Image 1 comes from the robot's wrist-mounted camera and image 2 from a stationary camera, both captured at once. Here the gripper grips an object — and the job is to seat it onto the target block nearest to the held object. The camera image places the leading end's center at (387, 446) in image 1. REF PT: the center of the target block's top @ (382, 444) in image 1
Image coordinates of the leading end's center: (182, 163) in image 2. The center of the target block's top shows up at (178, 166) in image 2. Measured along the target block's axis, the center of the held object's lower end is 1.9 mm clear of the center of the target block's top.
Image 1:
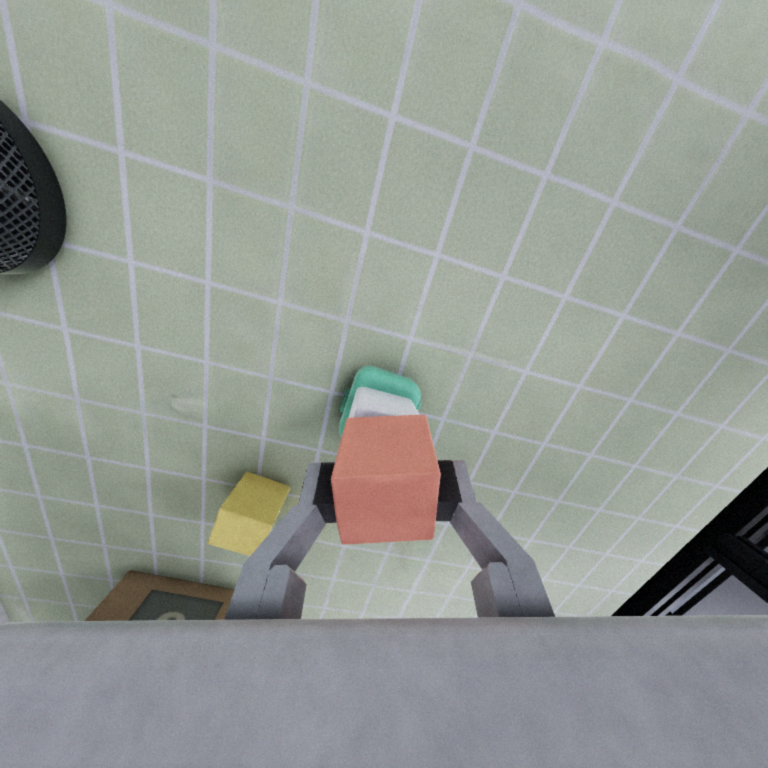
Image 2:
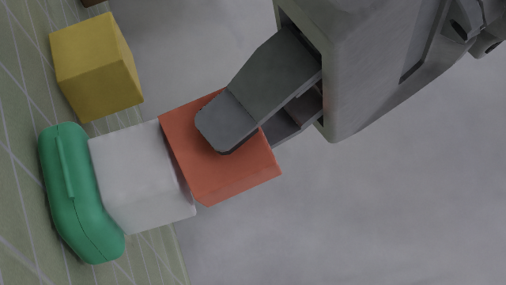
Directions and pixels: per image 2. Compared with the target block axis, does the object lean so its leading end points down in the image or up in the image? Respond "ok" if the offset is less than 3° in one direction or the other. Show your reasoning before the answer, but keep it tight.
Leading end at (182, 163)
30 mm back along its center line: (251, 131)
If it were straight, that would be at (254, 137)
The difference has a component of 6.9 px up in the image
At about 2.55 px/mm, that's 6.9 / 2.55 = 2.7 mm
Its tail end leans asin(2.7 / 30) = 5° that way, so its leading end points down in the image
=> down
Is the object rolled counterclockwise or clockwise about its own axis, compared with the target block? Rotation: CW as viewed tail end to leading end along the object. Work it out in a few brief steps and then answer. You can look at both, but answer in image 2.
Across its leading end, its midline runs from (164, 123) to (200, 204)
Matched to the target block, that would run from (167, 128) to (197, 200)
So it's rolled about 18° counterclockwise
=> counterclockwise
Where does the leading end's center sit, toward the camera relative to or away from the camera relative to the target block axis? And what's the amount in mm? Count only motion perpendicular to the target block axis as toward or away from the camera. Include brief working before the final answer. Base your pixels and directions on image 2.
Image 2: leading end at (182, 163), target block at (178, 166)
Image 1: leading end at (387, 446), target block at (382, 444)
Let g be the gap along the axis, d the offset away from image 2's camera, and s the offset downward in image 2
s ≈ -0.3 mm
In image 2 it looks 1.7 mm out along the axis: 0.99 g + 0.11 d = 1.7
In image 1 it looks 1.9 mm across the axis (right is positive): -0.98 d - 0.18 s = 1.9
Solving: g = 1.9 mm, d = -1.9 mm
=> toward, 1.9 mm
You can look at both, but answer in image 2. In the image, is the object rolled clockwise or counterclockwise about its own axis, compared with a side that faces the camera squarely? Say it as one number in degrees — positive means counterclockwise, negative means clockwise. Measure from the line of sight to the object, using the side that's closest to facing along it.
-11
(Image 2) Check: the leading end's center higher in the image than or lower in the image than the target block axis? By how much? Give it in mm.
higher, 0.3 mm
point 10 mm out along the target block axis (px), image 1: (383, 458)
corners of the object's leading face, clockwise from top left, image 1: (346, 416), (426, 414), (422, 473), (353, 475)
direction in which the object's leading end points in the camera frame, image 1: [-0.01, -0.46, 0.89]
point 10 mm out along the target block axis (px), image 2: (202, 157)
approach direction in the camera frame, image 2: [-0.94, 0.34, 0.03]
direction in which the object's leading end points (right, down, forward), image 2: [-0.90, 0.43, 0.00]
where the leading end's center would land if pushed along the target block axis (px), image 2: (177, 165)
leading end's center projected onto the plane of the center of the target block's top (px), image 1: (387, 444)
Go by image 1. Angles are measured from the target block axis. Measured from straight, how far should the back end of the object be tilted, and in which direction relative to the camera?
5°, toward the camera
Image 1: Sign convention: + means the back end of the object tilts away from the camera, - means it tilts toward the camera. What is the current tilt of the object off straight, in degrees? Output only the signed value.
+5
